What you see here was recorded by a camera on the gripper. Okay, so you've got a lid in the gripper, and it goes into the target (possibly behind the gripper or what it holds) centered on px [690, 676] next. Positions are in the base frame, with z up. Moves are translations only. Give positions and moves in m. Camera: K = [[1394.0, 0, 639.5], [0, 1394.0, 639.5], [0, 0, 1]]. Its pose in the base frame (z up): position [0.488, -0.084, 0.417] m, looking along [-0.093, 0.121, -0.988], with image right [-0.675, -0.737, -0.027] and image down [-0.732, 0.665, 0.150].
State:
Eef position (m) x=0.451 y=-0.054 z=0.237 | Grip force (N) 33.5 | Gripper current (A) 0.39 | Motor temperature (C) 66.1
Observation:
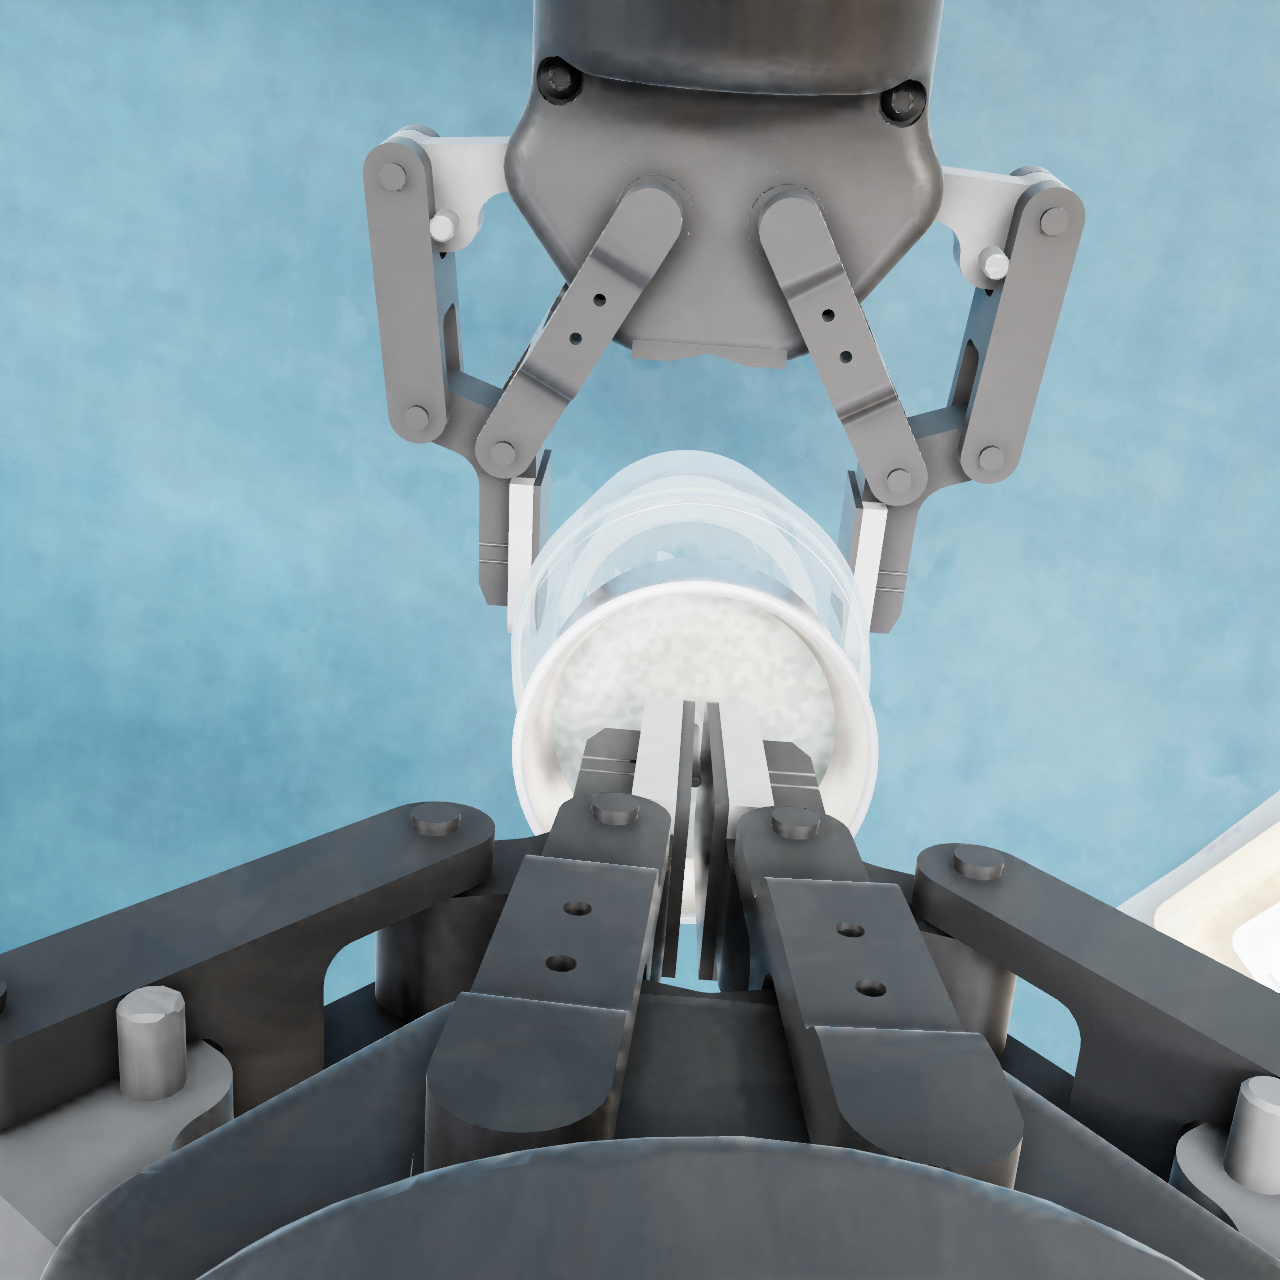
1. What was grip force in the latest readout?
33.5 N
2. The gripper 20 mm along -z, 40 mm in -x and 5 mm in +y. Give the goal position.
x=0.411 y=-0.049 z=0.217
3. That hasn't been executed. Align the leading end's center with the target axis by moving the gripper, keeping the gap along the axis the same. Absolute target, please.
x=0.451 y=-0.054 z=0.237
